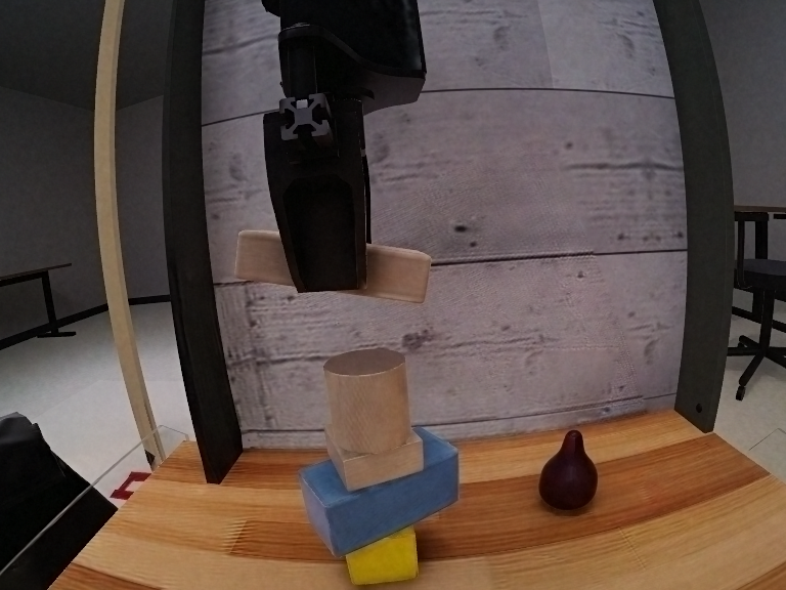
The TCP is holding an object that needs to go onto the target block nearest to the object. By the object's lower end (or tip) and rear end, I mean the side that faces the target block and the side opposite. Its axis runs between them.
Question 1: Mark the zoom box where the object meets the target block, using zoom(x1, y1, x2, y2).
zoom(210, 160, 500, 450)
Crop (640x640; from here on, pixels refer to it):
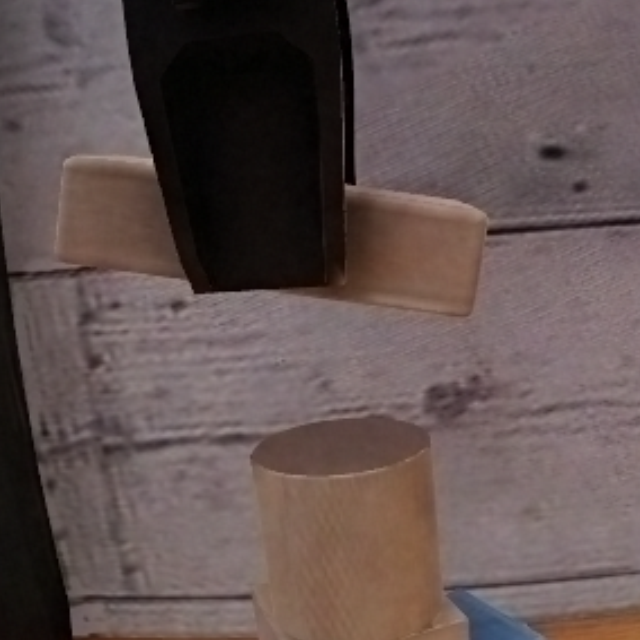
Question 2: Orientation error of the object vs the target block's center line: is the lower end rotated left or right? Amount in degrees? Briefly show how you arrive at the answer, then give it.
Lower end at [267, 278]
10 mm back along its center line: [276, 214]
If it were straight, that would be at [261, 214]
The difference has a component of 14.8 px right
At about 6.45 px/mm, that's 14.8 / 6.45 = 2.3 mm
Its rear end leans asin(2.3 / 10) = 13° that way, so its lower end points left
Answer: left, 13°
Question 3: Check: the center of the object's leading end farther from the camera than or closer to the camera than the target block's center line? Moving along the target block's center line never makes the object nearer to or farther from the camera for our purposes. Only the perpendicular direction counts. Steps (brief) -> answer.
Lower end at [267, 278], target block at [340, 443]
Gap along the axis ≈ 27.5 mm
Pushed straight on, it lands at [287, 445]
Its miss has a component of 3.8 px farther from the camera
Scale that way ≈ 1.98 px/mm
Offset = 3.8 / 1.98 = 1.9 mm
Answer: farther
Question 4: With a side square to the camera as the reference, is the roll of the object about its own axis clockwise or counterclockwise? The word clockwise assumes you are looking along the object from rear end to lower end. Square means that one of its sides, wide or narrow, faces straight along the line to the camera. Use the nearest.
clockwise
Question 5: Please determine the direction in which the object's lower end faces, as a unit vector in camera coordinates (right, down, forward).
[-0.14, 0.98, 0.15]
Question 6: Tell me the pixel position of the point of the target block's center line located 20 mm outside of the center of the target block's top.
[327, 321]
